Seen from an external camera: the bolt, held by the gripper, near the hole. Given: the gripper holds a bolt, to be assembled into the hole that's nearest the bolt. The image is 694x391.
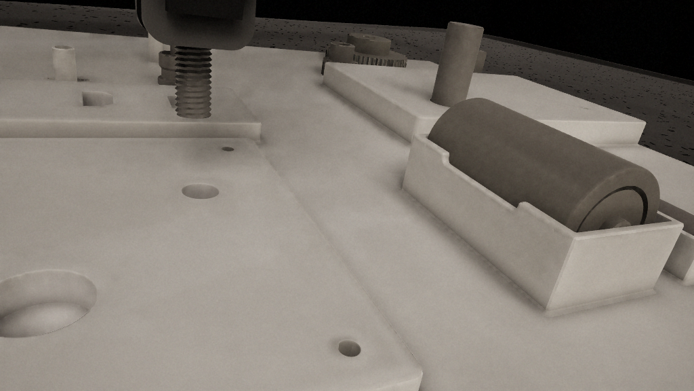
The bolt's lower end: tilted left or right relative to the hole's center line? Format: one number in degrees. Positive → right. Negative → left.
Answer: 1
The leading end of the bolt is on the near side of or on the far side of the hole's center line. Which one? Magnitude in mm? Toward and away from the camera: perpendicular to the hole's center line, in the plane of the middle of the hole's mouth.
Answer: Far side, 3 mm
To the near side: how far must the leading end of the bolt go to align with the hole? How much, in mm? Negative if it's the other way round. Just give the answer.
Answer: 3
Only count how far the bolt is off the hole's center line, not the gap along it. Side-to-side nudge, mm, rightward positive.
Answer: 2 mm
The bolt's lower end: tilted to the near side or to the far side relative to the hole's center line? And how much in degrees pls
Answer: Near side, 5°
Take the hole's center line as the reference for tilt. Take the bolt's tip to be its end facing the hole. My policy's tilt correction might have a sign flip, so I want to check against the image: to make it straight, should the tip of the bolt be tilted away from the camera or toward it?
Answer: The tip should be tilted away from the camera.
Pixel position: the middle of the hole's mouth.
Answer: [200, 190]
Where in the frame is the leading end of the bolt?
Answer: [193, 114]
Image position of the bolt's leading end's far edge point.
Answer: [193, 111]
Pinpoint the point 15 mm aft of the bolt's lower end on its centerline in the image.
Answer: [193, 49]
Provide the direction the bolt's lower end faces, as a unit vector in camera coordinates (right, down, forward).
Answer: [-0.11, 0.93, 0.34]
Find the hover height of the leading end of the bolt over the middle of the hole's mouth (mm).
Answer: 19 mm
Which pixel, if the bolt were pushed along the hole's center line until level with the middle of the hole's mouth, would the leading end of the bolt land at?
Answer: [192, 186]
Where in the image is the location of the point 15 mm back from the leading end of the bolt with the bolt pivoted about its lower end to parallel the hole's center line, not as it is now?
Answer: [194, 50]
